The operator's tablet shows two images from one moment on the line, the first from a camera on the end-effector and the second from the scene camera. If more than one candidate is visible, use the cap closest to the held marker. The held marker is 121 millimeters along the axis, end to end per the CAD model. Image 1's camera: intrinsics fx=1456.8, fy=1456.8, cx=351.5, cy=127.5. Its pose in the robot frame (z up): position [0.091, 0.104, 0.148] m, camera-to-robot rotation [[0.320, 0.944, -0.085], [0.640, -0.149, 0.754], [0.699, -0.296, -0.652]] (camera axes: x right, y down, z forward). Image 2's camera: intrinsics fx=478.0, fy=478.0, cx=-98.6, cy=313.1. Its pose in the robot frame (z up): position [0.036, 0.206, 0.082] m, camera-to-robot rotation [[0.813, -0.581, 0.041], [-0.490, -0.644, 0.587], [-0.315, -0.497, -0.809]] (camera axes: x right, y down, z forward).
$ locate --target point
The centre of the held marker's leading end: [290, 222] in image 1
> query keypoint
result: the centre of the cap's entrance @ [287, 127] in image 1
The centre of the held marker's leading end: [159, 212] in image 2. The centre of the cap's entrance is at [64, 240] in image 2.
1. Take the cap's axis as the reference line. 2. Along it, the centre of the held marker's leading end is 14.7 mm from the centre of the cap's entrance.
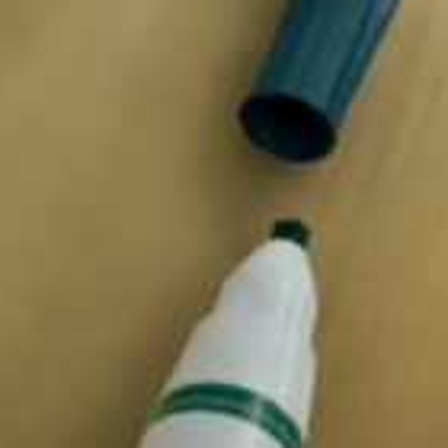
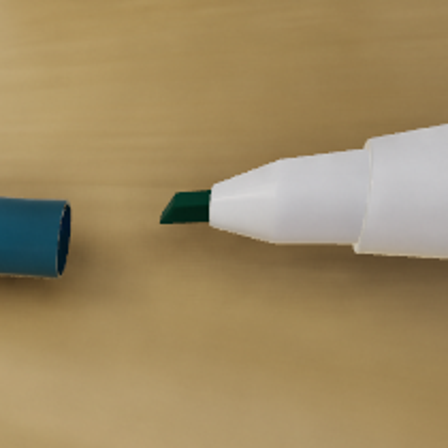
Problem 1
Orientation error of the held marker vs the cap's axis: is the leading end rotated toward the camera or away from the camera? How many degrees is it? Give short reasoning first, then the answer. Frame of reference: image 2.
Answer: If it were straight, the held marker would be seen about 91° from end-on
It's seen about 80° from end-on
Its rear end leans 91 - 80 = 11° toward the camera, so its leading end points away from the camera
Answer: Away, 11°

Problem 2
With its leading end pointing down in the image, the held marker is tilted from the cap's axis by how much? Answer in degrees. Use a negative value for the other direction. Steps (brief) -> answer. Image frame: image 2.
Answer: Leading end at [159, 212]
30 mm back along its center line: [417, 198]
If it were straight, that would be at [399, 219]
The difference has a component of 19.8 px up in the image
At about 7.77 px/mm, that's 19.8 / 7.77 = 2.5 mm
Its rear end leans asin(2.5 / 30) = 5° that way, so its leading end points down in the image
Answer: 5

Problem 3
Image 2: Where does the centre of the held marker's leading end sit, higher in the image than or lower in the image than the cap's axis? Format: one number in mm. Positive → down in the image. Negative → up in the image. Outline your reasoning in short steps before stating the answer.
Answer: Leading end at [159, 212], cap at [64, 240]
Gap along the axis ≈ 14.7 mm
Pushed straight in, it lands at [68, 210]
Its miss has a component of 30.2 px up in the image
Scale that way ≈ 5.61 px/mm
Offset = 30.2 / 5.61 = 5.4 mm
Answer: -5.4
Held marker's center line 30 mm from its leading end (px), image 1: [237, 388]
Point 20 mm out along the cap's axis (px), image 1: [239, 236]
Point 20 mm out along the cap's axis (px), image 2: [191, 247]
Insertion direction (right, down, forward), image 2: [-0.89, -0.12, 0.44]
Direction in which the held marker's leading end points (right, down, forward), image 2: [-0.79, -0.07, 0.61]
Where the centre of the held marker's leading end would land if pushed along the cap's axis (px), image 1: [322, 143]
